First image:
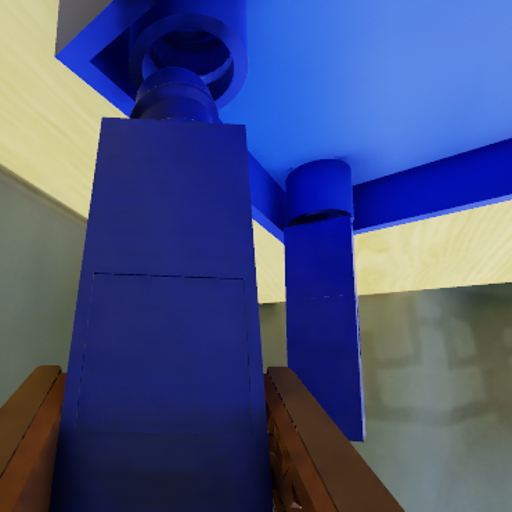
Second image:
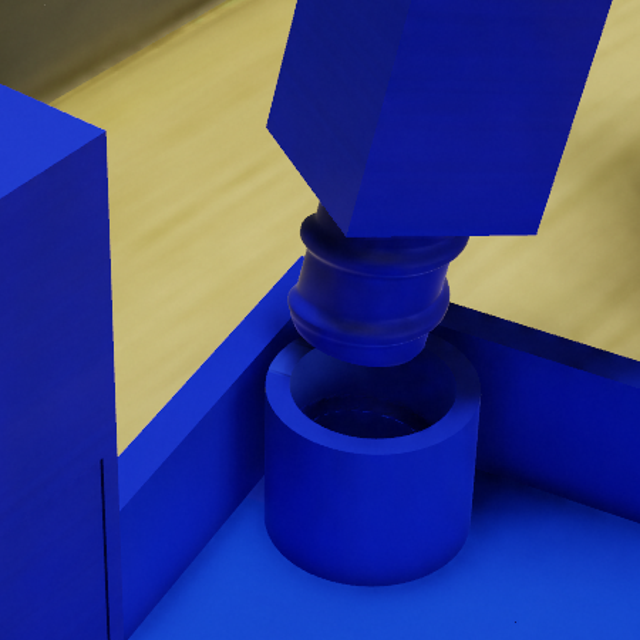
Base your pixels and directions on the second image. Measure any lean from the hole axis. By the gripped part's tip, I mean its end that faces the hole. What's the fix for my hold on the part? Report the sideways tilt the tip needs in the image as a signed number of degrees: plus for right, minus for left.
12°
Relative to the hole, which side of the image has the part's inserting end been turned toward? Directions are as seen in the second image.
Left
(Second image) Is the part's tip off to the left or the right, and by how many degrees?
The left, 12°
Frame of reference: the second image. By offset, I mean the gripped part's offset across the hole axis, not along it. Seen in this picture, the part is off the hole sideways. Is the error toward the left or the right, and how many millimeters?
Toward the left, 2.9 mm
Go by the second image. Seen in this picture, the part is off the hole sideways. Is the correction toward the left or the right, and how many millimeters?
Toward the right, 2.9 mm
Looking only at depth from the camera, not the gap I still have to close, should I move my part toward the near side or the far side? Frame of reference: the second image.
Toward the near side.
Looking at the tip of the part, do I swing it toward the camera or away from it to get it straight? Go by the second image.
Away
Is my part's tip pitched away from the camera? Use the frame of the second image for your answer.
No.
